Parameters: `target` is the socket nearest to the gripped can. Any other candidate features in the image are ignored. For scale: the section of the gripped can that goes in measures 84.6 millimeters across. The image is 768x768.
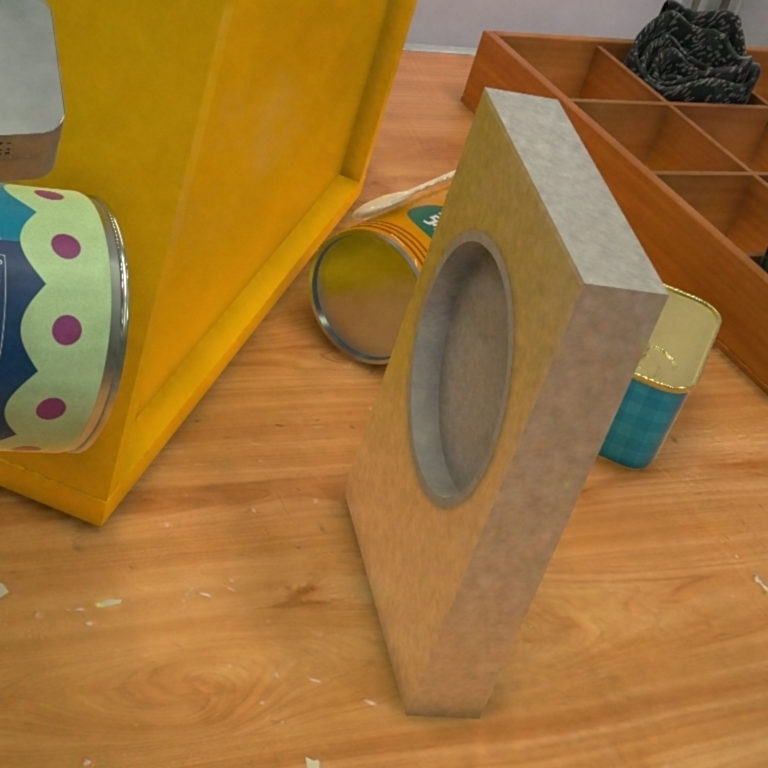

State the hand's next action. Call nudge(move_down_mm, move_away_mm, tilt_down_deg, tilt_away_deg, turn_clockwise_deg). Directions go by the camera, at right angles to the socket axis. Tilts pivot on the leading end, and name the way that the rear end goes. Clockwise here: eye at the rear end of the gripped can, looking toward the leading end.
nudge(0.3, 0.6, -2, 10, 0)

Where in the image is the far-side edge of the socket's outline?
(413, 363)

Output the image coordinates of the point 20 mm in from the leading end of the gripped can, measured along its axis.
(24, 319)

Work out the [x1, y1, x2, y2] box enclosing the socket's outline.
[411, 241, 508, 496]

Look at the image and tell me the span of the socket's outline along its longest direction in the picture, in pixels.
257 px

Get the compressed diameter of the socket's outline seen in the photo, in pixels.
93 px

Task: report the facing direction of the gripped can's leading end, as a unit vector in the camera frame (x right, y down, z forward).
[0.87, 0.06, 0.48]

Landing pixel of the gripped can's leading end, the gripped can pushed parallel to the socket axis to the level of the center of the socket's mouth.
(457, 367)
